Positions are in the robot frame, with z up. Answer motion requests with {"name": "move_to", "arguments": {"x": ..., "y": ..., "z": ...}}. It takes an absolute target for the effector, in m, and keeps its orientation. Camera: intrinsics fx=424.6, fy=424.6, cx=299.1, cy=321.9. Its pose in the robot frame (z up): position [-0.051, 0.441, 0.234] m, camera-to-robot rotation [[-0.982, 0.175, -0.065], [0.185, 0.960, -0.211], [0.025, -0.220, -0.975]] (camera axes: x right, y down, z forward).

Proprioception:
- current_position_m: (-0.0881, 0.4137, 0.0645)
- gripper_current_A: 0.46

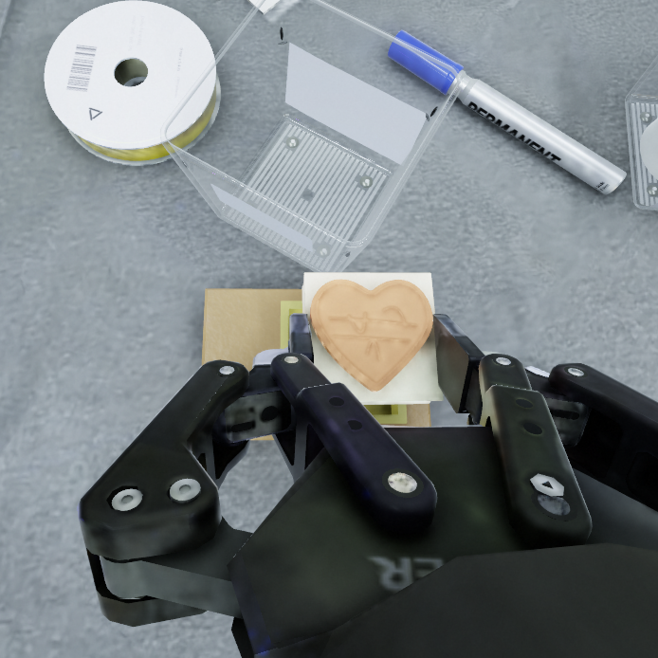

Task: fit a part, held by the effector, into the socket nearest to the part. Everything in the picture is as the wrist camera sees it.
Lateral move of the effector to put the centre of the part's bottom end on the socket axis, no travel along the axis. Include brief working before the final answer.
Now at (-0.0881, 0.4137, 0.0645)
Move by (0.0062, 0.0024, 0.0000)
x: -0.0881 + 0.0062 = -0.0819
y: 0.4137 + 0.0024 = 0.4161
z: 0.0645 + 0.0000 = 0.0645
Answer: {"name": "move_to", "arguments": {"x": -0.0819, "y": 0.4161, "z": 0.0645}}
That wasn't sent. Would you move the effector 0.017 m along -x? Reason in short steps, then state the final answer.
Now at (-0.0881, 0.4137, 0.0645)
Move by (-0.0170, 0.0000, 0.0000)
x: -0.0881 - 0.0170 = -0.1051
y: 0.4137 + 0.0000 = 0.4137
z: 0.0645 + 0.0000 = 0.0645
Answer: {"name": "move_to", "arguments": {"x": -0.1051, "y": 0.4137, "z": 0.0645}}
